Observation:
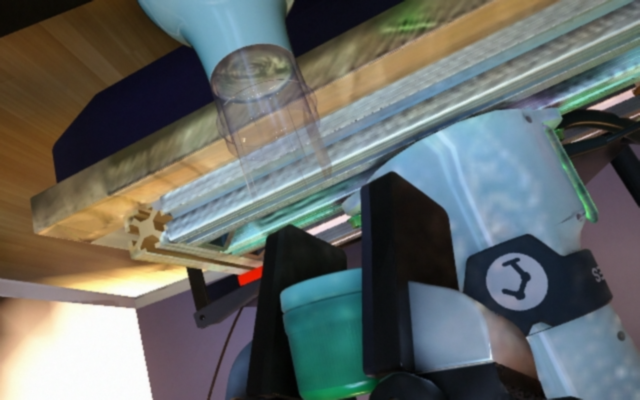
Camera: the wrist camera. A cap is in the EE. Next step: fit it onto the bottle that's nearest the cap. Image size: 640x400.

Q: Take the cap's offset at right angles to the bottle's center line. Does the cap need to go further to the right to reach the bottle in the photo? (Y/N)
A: N
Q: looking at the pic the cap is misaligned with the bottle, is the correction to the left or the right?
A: to the left
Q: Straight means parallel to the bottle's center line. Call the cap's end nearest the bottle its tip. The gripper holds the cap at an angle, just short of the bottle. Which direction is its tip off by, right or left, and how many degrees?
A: Right, 8 degrees
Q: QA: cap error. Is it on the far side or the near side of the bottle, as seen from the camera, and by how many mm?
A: Near side, 2 mm
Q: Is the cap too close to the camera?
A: Yes.
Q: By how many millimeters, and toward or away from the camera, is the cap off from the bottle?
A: 2 mm toward the camera.
